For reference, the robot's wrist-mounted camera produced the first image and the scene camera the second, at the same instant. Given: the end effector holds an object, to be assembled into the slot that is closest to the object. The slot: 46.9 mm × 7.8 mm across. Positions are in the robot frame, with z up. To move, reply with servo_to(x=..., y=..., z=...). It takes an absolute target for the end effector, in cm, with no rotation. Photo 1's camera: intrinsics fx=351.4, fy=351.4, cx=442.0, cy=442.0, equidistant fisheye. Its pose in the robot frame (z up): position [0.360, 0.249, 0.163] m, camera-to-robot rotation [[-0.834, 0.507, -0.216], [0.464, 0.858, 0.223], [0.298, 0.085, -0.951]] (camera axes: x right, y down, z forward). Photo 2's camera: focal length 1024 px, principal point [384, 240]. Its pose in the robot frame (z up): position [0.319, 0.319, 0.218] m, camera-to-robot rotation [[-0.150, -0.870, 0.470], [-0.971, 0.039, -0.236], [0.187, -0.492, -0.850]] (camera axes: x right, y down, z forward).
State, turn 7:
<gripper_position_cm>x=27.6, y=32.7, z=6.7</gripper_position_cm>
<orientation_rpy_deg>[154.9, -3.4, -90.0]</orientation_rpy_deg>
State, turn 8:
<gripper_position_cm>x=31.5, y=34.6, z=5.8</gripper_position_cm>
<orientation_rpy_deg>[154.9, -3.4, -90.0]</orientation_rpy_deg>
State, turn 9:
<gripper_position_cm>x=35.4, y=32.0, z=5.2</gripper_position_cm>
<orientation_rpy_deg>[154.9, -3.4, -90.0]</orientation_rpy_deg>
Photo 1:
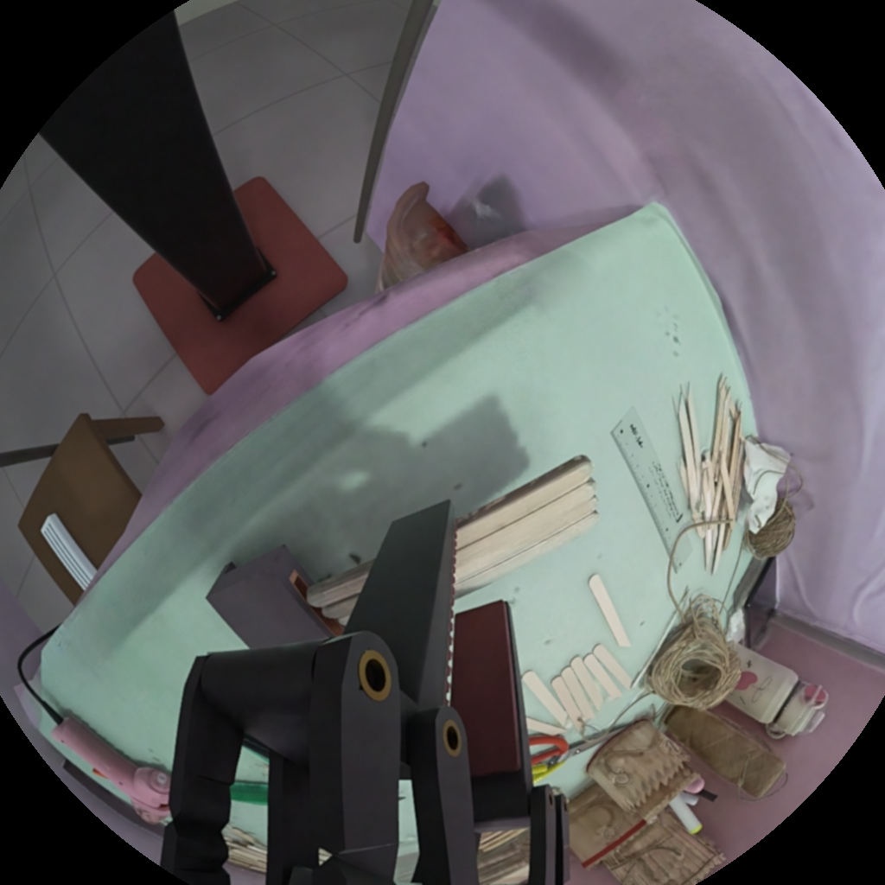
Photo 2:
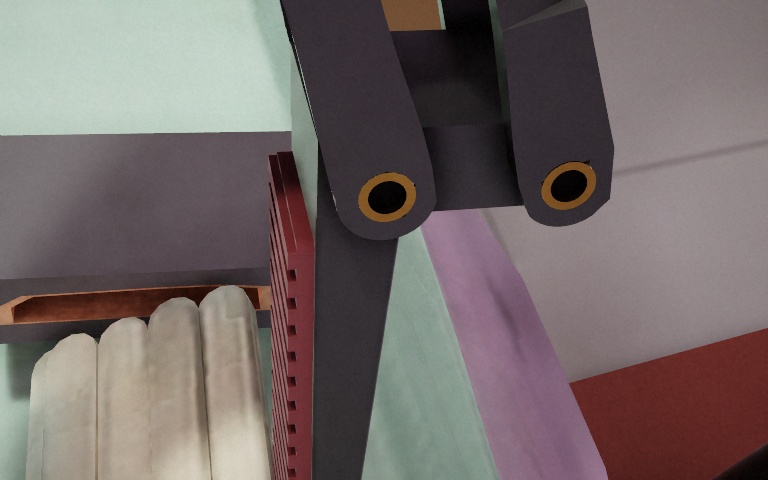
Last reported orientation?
[154.9, -3.4, -90.0]

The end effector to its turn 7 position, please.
servo_to(x=27.6, y=32.7, z=6.7)

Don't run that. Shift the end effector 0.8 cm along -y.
servo_to(x=35.4, y=31.2, z=5.2)

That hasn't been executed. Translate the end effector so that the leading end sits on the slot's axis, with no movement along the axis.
servo_to(x=35.4, y=32.0, z=5.3)
